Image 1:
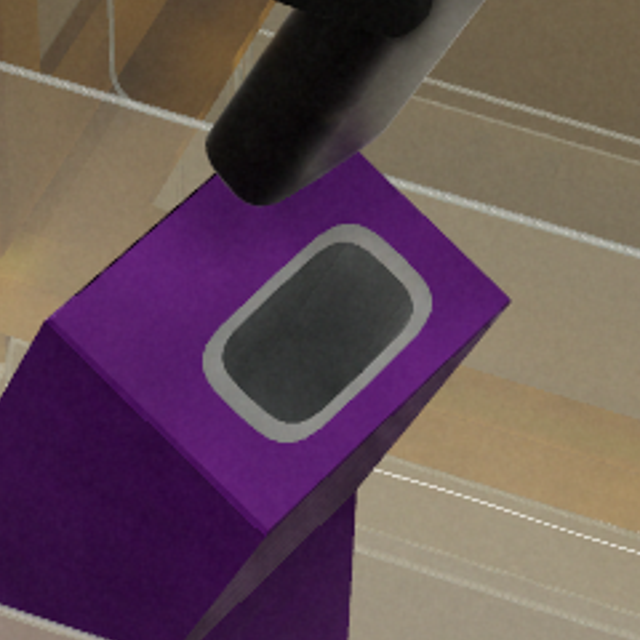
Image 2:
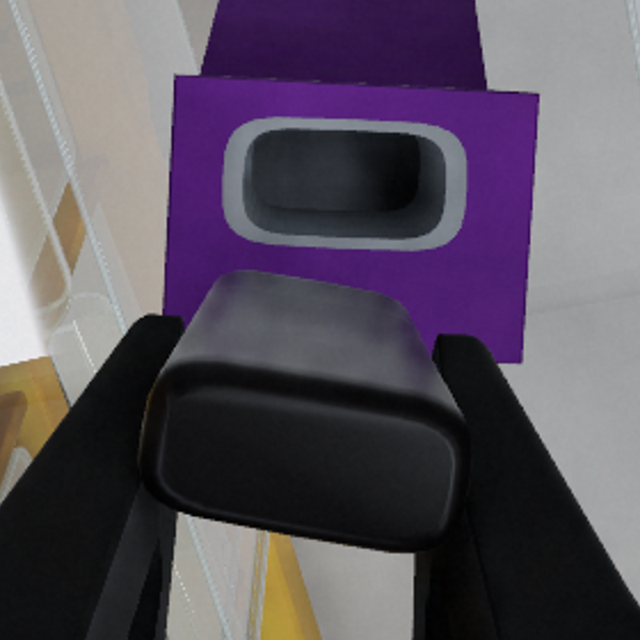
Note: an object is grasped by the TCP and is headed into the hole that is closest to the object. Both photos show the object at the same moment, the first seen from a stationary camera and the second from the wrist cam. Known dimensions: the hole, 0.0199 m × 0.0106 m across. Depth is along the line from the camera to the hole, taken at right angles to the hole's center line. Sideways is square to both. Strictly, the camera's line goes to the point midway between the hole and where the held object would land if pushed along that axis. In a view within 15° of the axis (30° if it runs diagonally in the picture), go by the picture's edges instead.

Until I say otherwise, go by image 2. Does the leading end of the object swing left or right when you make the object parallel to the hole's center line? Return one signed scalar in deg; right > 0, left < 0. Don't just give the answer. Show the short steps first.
Leading end at [306, 327]
50 mm back along its center line: [305, 432]
If it were straight, that would be at [313, 456]
The difference has a component of 8.2 px left
At about 16.87 px/mm, that's 8.2 / 16.87 = 0.5 mm
Its rear end leans asin(0.5 / 50) = 1° that way, so its leading end points right
So: -1
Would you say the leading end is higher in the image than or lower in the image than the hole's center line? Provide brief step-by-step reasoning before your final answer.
Leading end at [306, 327], hole at [344, 184]
Gap along the axis ≈ 14.4 mm
Pushed straight in, it lands at [305, 305]
Its miss has a component of 121.6 px down in the image
Scale that way ≈ 10.1 px/mm
Offset = 121.6 / 10.1 = 12.0 mm
So: lower
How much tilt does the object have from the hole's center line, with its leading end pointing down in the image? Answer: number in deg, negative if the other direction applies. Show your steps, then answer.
Leading end at [306, 327]
50 mm back along its center line: [305, 432]
If it were straight, that would be at [313, 456]
The difference has a component of 24.2 px up in the image
At about 16.63 px/mm, that's 24.2 / 16.63 = 1.5 mm
Its rear end leans asin(1.5 / 50) = 2° that way, so its leading end points down in the image
So: 2
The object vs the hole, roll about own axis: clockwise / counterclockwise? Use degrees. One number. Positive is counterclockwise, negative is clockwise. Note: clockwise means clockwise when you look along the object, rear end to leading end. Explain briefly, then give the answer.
Across its leading end, its midline runs from [206, 308] to [407, 346]
Matched to the hole, that would run from [205, 321] to [408, 333]
So it's rolled about 7° clockwise
So: -7
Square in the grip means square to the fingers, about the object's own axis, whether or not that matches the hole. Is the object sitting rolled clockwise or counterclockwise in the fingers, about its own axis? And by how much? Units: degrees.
clockwise, 7 degrees
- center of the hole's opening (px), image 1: [318, 331]
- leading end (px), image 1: [293, 137]
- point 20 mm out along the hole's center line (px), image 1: [395, 226]
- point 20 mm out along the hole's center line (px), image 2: [351, 199]
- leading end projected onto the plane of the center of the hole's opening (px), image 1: [242, 216]
